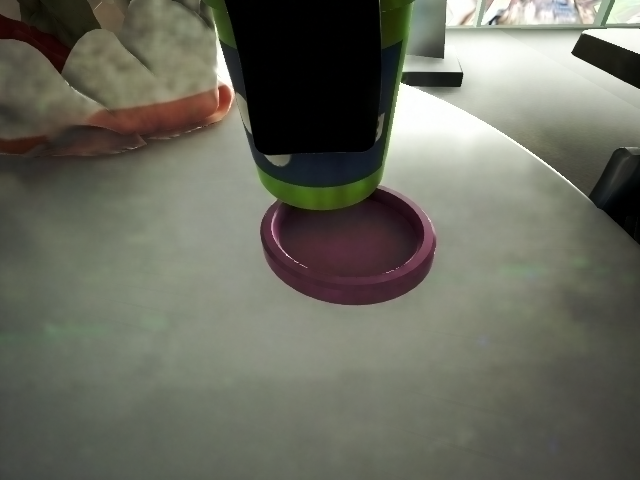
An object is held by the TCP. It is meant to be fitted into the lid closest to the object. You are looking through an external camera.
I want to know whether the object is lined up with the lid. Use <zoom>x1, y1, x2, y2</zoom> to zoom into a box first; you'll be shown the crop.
<zoom>160, 80, 480, 400</zoom>
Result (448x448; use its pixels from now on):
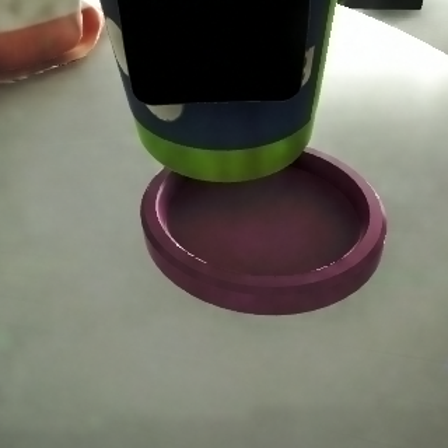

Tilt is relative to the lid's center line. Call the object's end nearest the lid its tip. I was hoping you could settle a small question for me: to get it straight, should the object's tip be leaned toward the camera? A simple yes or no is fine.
Yes

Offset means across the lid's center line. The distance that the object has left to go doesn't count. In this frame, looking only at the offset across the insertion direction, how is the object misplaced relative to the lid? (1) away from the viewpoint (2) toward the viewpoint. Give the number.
1

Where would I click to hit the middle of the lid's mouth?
[261, 198]

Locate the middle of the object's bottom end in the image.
[224, 126]

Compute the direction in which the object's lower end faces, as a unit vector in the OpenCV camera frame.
[0.03, 0.71, 0.70]

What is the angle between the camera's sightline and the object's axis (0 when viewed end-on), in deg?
56°

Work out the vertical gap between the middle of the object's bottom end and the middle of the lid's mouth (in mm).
9.6 mm

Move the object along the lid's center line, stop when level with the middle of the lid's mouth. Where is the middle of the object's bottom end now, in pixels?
[225, 165]
